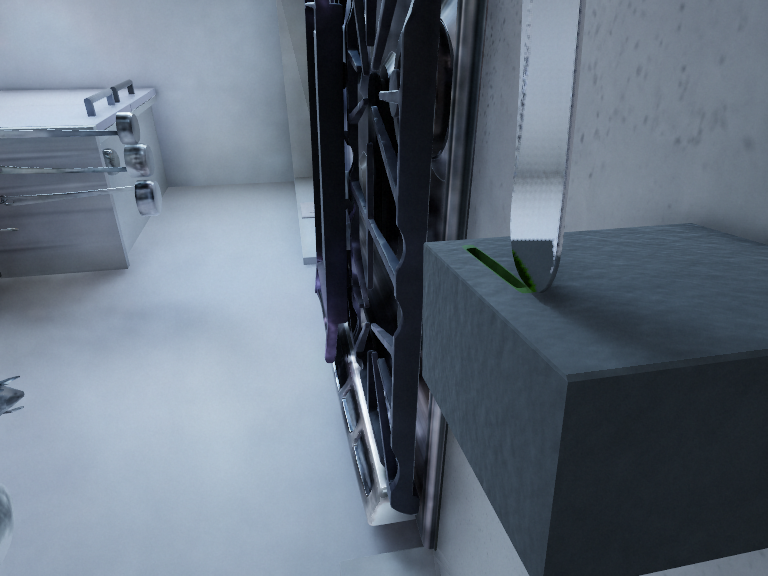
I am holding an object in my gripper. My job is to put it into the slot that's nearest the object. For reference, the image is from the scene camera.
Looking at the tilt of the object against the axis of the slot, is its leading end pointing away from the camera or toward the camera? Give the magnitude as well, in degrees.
1 degree away
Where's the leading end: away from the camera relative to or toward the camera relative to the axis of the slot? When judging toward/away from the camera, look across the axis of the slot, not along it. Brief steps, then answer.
Leading end at (528, 285), slot at (493, 265)
Gap along the axis ≈ 0.6 mm
Pushed straight in, it lands at (527, 287)
Its miss has a component of 20.1 px toward the camera
Scale that way ≈ 1.49 px/mm
Offset = 20.1 / 1.49 = 13.5 mm
Answer: toward
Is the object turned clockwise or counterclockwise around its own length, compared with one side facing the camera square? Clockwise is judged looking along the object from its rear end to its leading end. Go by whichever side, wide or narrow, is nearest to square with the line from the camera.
counterclockwise
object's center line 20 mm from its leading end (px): (535, 186)
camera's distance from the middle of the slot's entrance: 11.9 cm
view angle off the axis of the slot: 72 degrees
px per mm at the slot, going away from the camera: 1.3
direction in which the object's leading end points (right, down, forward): [0.04, 0.93, 0.36]
